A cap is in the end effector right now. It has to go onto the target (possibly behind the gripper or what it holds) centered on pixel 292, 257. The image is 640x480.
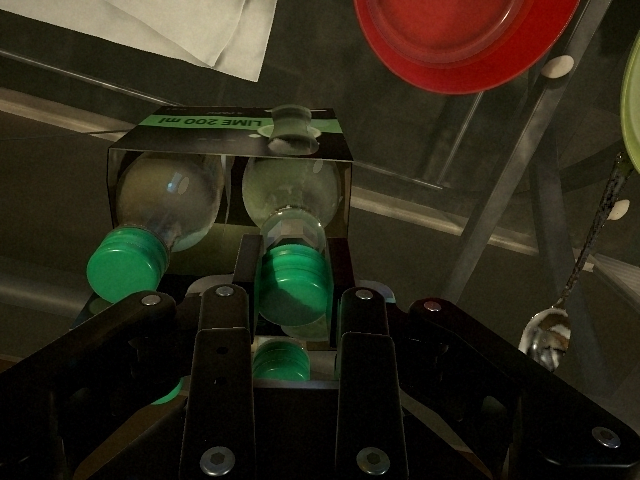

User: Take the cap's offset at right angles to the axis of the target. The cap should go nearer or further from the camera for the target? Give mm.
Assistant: Nearer, 1.9 mm.

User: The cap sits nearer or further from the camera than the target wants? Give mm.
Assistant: Further, 1.9 mm.

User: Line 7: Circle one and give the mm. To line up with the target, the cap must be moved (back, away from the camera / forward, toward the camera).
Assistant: Forward, toward the camera, 1.9 mm

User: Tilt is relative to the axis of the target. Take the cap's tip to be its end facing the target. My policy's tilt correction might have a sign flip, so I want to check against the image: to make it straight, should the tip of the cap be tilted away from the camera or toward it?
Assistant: The tip should be tilted away from the camera.

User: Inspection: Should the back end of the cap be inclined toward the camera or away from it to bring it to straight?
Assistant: The back end should be inclined 15° toward the camera.

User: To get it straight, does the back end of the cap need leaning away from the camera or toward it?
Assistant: Toward the camera
